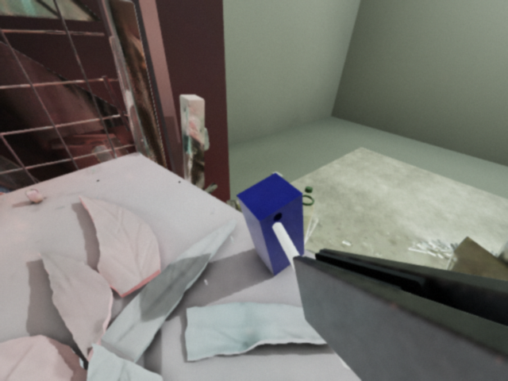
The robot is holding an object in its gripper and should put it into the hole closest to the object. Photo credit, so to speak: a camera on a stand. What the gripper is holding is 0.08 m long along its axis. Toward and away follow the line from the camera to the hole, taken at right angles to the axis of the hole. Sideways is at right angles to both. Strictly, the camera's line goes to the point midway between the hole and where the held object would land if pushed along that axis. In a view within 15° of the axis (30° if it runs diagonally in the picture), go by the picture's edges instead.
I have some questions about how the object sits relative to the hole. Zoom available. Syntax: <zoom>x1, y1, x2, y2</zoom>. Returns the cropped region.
<zoom>220, 180, 320, 280</zoom>
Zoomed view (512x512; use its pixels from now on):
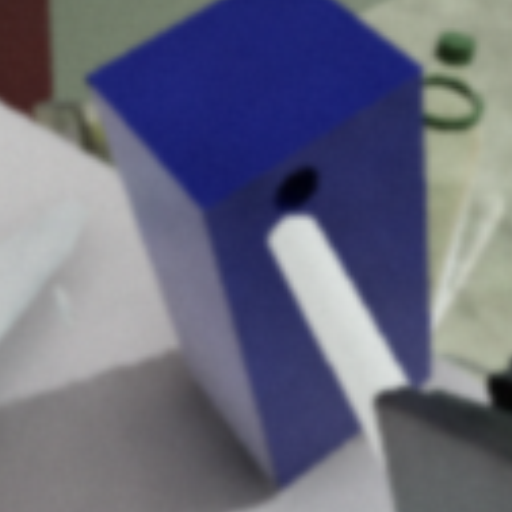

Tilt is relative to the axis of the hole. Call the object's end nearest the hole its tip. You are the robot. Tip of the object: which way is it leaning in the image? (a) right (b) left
a

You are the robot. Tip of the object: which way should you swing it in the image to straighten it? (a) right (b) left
b

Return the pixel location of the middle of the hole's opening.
[296, 189]

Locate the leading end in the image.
[288, 226]

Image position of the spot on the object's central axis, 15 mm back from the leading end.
[335, 312]

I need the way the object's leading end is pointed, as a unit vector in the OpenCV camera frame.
[-0.31, -0.59, 0.75]

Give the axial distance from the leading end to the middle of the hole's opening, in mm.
4

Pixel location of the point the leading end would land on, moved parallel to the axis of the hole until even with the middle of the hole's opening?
[272, 209]
